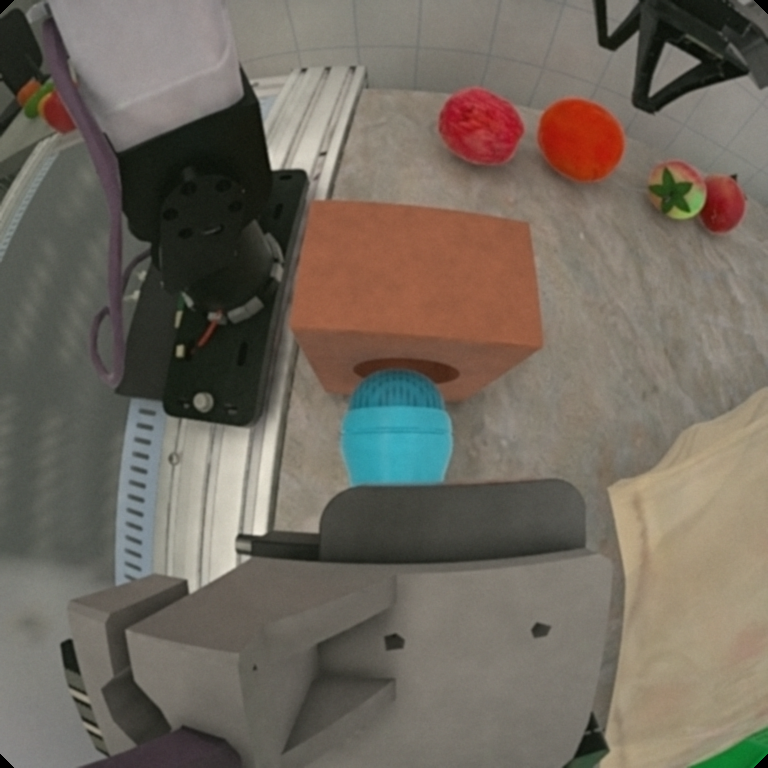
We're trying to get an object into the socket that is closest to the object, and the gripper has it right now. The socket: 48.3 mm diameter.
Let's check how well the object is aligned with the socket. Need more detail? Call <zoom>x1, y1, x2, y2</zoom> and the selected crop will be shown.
<zoom>250, 250, 520, 520</zoom>
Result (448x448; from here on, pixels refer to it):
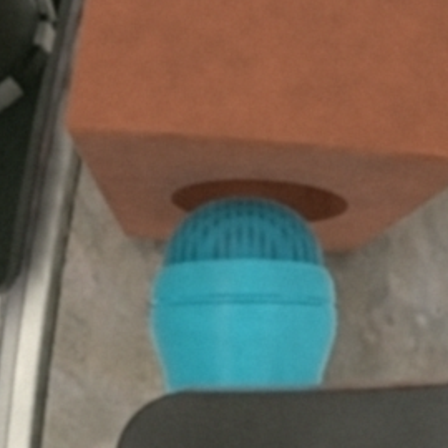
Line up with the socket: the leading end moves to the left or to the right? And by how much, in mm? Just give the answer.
right, 4.4 mm
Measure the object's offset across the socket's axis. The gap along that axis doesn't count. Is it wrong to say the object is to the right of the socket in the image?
Yes
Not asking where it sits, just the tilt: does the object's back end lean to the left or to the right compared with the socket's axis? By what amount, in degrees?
right, 3.1°
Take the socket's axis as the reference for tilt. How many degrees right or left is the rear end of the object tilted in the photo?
3.1° right.
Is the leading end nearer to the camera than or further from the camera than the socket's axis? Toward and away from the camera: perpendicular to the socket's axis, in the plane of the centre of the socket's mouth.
nearer
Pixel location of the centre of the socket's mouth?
(259, 205)
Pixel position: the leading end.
(243, 201)
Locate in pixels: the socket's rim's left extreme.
(170, 200)
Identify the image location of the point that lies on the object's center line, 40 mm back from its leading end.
(243, 354)
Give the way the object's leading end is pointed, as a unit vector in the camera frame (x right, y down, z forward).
[0.00, -0.98, 0.22]
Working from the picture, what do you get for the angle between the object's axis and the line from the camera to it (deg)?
75.3°
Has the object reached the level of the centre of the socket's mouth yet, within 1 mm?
yes
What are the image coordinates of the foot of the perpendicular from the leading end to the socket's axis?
(259, 206)
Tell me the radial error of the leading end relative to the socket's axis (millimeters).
6.1 mm
